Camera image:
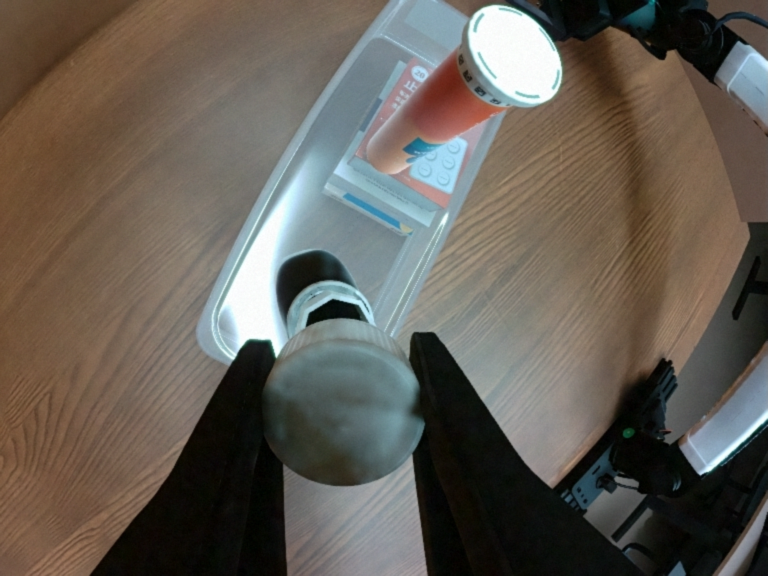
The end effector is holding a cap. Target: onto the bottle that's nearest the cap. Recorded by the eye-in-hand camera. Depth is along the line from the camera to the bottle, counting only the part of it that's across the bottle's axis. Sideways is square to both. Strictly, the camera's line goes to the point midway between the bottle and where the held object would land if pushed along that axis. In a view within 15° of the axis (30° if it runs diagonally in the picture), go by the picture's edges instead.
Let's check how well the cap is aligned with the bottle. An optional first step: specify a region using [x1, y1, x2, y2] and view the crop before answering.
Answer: [240, 280, 470, 510]
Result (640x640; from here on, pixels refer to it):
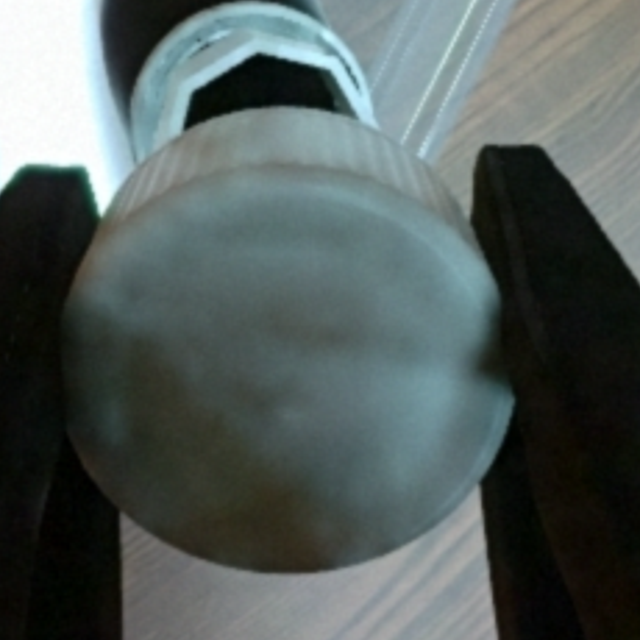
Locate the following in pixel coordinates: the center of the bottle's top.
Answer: (271, 149)
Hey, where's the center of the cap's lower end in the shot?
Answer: (285, 300)
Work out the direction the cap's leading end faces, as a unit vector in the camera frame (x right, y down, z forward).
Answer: [-0.10, -0.12, 0.99]
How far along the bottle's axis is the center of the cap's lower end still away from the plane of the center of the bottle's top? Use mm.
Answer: 37.1 mm
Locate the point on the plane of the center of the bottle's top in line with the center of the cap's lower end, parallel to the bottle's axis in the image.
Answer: (226, 183)
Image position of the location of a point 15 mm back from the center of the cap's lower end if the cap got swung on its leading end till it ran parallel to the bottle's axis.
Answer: (328, 382)
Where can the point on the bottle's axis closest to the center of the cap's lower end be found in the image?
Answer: (351, 252)
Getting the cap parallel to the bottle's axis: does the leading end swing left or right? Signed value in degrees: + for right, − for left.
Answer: -9
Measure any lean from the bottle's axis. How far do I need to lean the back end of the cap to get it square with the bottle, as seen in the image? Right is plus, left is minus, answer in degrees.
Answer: 9°
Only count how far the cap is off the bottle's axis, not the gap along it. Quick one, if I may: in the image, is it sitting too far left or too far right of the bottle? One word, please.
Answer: left
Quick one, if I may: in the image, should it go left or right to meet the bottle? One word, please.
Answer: right
